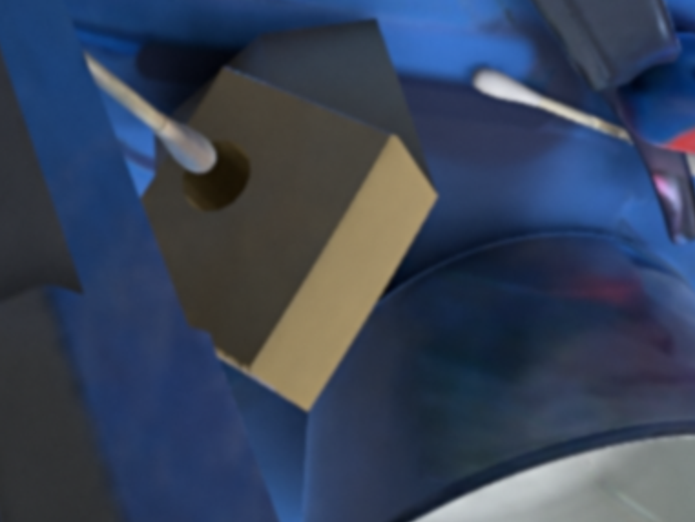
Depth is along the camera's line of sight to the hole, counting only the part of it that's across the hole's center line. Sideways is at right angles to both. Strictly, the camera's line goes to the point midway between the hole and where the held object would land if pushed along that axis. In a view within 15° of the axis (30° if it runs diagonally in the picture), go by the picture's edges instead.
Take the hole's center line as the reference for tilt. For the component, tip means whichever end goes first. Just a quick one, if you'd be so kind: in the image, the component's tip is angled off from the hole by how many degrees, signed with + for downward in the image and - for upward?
-3°
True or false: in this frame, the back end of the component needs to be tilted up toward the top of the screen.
True
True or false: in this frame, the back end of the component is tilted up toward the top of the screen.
False
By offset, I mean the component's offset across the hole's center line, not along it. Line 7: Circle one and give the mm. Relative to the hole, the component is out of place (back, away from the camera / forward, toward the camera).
Forward, toward the camera, 2.4 mm
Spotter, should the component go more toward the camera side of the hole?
No
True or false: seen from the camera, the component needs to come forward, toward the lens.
False
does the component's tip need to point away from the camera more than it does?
no
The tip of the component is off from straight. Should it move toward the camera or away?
toward
